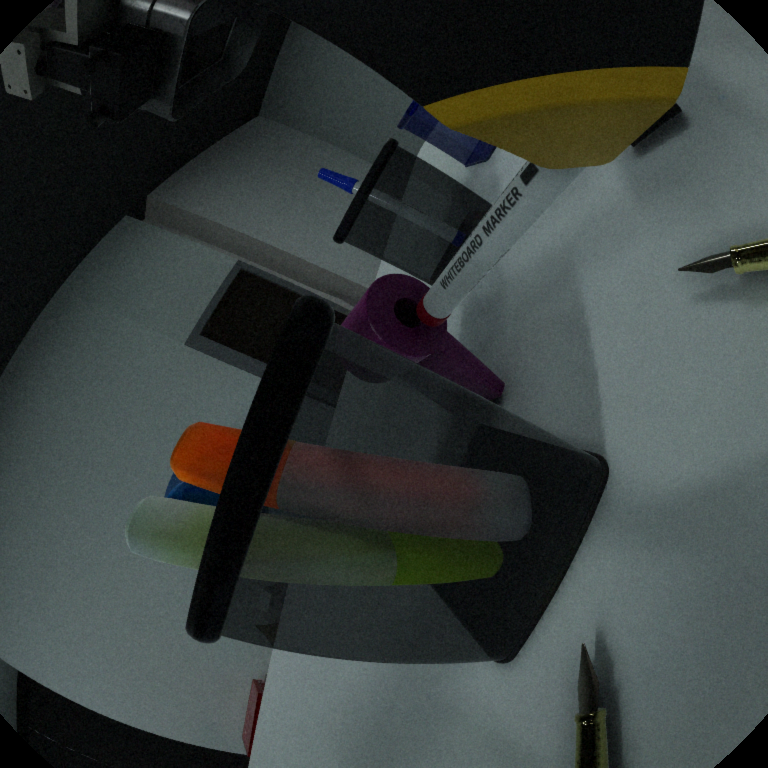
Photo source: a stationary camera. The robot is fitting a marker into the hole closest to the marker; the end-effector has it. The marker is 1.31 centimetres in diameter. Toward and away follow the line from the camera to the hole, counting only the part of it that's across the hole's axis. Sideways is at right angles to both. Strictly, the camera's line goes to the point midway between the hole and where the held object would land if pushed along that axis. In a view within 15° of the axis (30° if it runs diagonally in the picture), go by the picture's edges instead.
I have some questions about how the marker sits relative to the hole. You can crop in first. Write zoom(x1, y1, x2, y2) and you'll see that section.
zoom(390, 210, 560, 380)
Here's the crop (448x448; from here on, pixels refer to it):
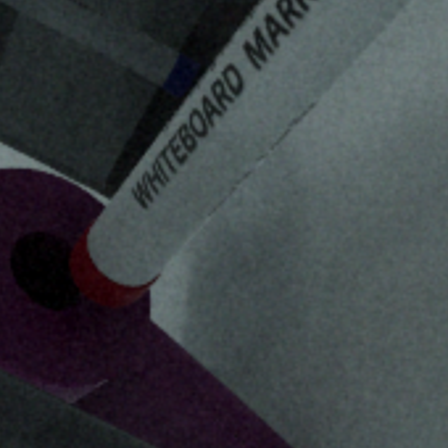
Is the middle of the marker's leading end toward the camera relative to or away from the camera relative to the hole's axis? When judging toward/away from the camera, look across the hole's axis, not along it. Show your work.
Leading end at (107, 271), hole at (50, 270)
Gap along the axis ≈ 6.0 mm
Pushed straight in, it lands at (88, 287)
Its miss has a component of 17.3 px away from the camera
Scale that way ≈ 4.66 px/mm
Offset = 17.3 / 4.66 = 3.7 mm
Final answer: away
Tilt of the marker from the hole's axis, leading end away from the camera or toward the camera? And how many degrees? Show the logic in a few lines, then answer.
Leading end at (107, 271)
50 mm back along its center line: (265, 82)
If it were straight, that would be at (323, 94)
The difference has a component of 30.2 px toward the camera
At about 4.2 px/mm, that's 30.2 / 4.2 = 7.2 mm
Its tail end leans asin(7.2 / 50) = 8° that way, so its leading end points away from the camera
Final answer: away, 8°
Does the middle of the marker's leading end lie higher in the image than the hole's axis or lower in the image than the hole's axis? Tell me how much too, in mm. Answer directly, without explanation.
lower, 6.1 mm
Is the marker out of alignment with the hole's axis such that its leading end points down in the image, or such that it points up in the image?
down
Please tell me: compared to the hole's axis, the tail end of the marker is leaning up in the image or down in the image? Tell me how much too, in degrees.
up, 6°
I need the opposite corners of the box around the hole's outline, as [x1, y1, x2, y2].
[10, 231, 88, 309]
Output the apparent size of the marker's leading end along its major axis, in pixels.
82 px
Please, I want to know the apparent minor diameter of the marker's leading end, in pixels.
67 px
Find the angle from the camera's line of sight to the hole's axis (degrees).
41°
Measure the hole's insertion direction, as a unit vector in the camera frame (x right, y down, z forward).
[-0.42, 0.28, 0.87]
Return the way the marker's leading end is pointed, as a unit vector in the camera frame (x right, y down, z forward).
[-0.25, 0.26, 0.93]
